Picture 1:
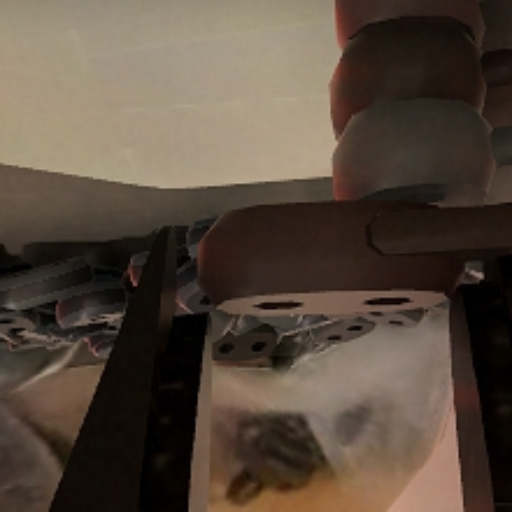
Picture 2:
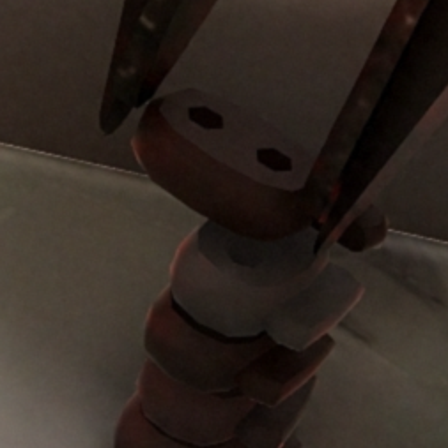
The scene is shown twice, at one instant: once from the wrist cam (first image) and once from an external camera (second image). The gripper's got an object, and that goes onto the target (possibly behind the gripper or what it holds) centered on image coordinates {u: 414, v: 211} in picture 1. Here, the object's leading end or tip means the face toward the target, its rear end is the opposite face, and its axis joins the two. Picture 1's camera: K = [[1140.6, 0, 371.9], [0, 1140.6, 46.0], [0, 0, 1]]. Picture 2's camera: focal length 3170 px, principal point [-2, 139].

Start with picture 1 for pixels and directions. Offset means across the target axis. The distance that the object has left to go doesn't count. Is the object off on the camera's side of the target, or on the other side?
the camera's side
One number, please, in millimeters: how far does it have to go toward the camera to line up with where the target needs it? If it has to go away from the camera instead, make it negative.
-3.1 mm
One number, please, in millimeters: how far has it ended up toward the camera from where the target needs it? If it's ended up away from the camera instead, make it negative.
+3.1 mm
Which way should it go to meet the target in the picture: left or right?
Right
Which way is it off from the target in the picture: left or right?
Left
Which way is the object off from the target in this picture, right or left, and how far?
Left, 7.3 mm
